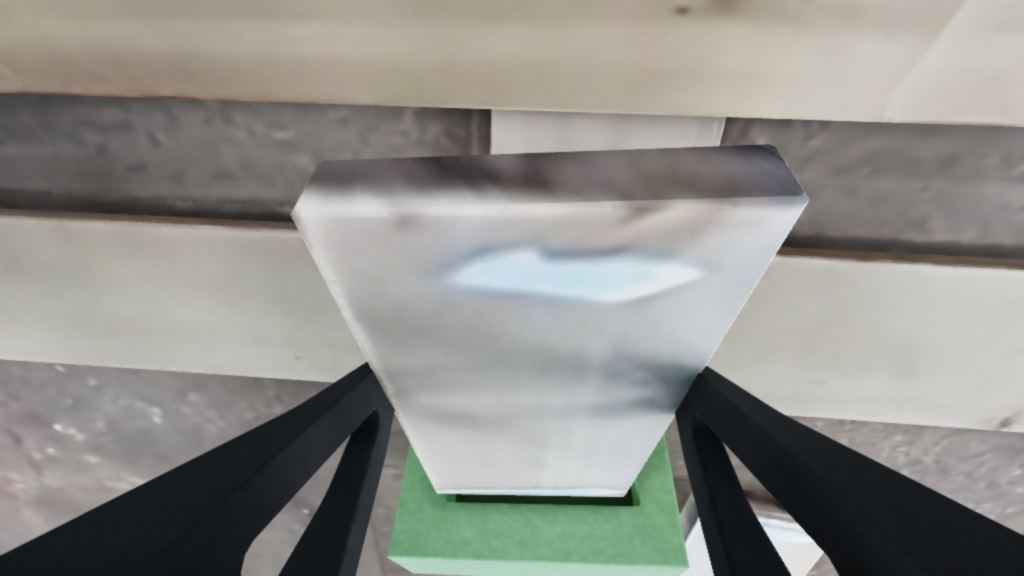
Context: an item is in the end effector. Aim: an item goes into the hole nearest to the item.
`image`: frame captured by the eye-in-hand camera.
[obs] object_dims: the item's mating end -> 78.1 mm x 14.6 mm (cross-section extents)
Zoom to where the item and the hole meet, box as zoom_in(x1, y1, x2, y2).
zoom_in(280, 66, 790, 576)
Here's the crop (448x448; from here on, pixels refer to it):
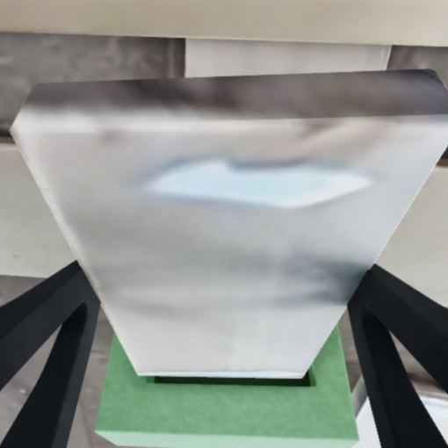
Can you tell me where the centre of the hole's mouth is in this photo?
(229, 364)
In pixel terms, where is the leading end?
(218, 361)
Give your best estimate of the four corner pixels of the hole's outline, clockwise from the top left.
(150, 345), (311, 347), (317, 386), (145, 383)
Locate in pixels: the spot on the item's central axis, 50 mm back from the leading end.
(218, 321)
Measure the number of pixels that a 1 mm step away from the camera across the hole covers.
2.1
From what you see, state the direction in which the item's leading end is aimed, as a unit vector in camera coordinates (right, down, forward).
[0.03, 0.64, 0.77]
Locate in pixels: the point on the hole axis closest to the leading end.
(228, 361)
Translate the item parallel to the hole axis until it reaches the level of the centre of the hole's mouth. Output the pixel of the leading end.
(219, 365)
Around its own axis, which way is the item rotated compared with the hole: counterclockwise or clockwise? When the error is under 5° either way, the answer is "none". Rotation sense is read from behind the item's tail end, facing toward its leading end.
none
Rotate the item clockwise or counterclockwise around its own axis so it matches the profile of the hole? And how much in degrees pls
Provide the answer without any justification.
clockwise, 0.8°
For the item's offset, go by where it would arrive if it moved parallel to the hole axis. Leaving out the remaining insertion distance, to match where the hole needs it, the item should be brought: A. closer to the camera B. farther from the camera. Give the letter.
A
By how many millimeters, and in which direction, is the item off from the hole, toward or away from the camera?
1 mm away from the camera
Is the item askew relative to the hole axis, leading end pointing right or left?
left
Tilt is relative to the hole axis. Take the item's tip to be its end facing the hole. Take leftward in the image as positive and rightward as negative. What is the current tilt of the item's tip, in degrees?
3.2°
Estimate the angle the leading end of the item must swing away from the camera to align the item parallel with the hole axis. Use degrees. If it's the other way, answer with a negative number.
-1.3
